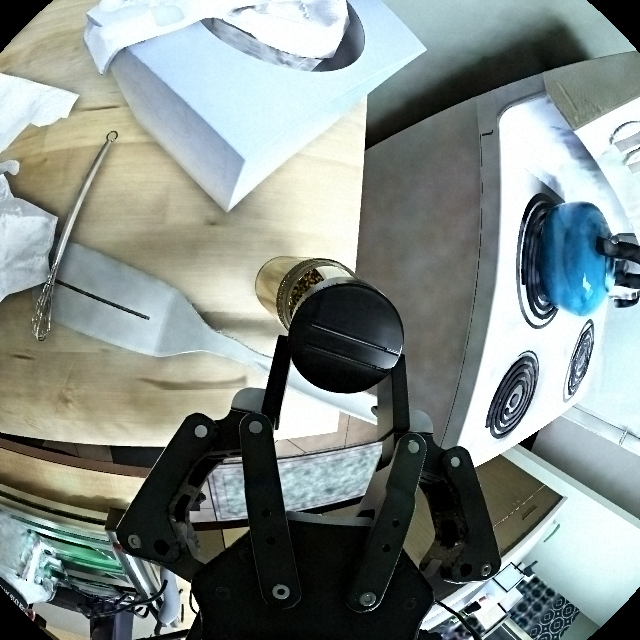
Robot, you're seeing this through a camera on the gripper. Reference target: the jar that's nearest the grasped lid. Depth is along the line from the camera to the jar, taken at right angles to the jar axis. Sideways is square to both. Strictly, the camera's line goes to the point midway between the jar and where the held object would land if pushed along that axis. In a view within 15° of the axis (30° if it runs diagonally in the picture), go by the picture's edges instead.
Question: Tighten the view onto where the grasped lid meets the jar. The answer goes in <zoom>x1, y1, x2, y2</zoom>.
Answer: <zoom>260, 230, 440, 410</zoom>
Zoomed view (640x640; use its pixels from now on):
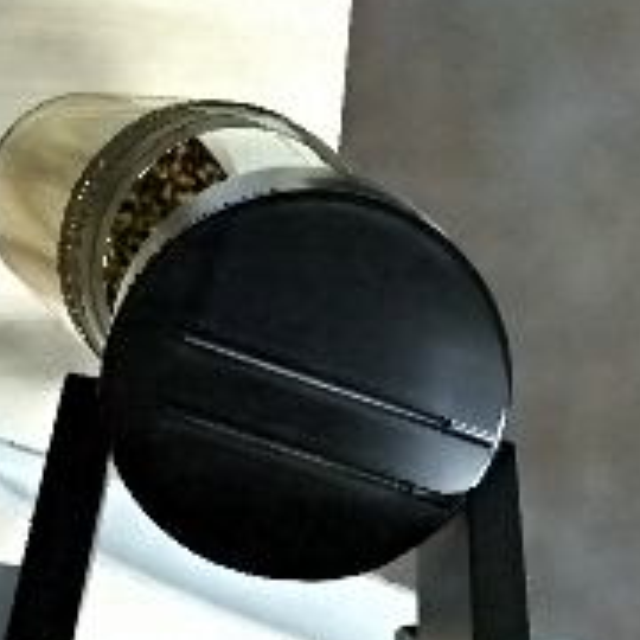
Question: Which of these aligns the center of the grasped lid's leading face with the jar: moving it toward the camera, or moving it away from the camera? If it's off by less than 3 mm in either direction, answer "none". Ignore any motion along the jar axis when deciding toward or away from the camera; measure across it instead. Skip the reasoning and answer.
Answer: Toward
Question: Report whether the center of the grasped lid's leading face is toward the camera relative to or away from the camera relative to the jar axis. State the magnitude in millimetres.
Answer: Away, 7 mm
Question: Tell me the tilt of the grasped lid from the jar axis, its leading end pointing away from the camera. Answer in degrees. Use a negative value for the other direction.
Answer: 17
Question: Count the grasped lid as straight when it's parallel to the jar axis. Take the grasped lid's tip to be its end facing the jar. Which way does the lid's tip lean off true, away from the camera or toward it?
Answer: Away
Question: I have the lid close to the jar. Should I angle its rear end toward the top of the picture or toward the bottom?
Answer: Top
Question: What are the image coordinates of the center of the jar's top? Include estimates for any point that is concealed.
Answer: (242, 268)
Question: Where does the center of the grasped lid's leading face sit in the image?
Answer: (295, 349)
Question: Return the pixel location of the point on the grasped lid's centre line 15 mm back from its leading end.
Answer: (306, 386)
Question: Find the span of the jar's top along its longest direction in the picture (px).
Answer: 310 px
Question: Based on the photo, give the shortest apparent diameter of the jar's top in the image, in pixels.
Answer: 280 px
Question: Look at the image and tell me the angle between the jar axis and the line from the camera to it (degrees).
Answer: 25 degrees
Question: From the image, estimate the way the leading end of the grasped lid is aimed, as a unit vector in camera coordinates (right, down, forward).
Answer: [-0.01, -0.27, 0.96]
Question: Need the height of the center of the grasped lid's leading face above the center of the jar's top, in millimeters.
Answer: 13 mm
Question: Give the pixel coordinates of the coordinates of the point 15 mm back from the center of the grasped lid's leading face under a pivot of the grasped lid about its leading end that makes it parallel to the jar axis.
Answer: (349, 380)
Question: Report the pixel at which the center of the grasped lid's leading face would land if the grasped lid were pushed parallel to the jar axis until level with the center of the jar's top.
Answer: (258, 327)
